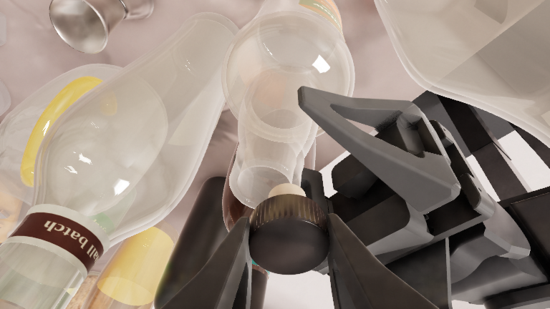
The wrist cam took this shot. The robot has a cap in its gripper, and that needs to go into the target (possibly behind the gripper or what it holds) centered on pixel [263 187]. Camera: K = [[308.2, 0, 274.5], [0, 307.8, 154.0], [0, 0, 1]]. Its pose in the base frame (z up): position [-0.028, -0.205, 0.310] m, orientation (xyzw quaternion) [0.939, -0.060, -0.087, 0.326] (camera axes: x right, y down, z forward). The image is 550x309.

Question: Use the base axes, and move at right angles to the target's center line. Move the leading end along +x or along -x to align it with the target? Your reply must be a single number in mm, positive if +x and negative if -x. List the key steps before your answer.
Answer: Move right ≈ -10.1 mm, along [0.96, -0.29, 0.00]
Move farther from the camera ≈ -0.1 mm, along [-0.29, -0.96, 0.00]
x: -10.1 × 0.96 + -0.1 × -0.29 = -9.7 mm
Final answer: -9.7
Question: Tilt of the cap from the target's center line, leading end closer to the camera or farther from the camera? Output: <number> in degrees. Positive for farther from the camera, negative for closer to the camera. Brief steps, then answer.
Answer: If it were straight, the cap would be seen about 47° from end-on
It's seen about 39° from end-on
Its rear end leans 47 - 39 = 8° closer to the camera, so its leading end points farther from the camera
Final answer: 8
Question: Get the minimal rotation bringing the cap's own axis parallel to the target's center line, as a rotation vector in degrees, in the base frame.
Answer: [6, -8, 0]
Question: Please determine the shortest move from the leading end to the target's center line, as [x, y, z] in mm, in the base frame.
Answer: [-9.6, 3.0, 0.0]
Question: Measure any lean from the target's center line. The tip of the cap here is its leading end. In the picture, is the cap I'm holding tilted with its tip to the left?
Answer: Yes
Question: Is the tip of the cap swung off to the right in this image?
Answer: No.
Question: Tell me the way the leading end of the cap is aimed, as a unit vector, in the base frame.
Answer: [-0.14, -0.11, -0.98]
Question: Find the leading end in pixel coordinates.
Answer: [287, 196]
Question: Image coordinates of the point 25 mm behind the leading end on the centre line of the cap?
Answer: [289, 243]
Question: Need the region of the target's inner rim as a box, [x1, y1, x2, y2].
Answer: [236, 167, 291, 206]
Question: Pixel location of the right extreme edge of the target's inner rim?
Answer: [291, 192]
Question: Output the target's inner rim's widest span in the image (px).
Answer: 55 px
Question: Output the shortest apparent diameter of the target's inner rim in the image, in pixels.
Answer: 38 px
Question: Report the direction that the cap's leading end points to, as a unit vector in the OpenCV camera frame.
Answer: [0.01, -0.52, 0.85]
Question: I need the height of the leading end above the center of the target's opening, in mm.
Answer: 2.7 mm
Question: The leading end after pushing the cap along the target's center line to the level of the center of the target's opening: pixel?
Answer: [287, 192]
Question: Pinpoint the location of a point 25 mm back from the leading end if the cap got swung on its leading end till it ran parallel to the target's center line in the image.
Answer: [280, 249]
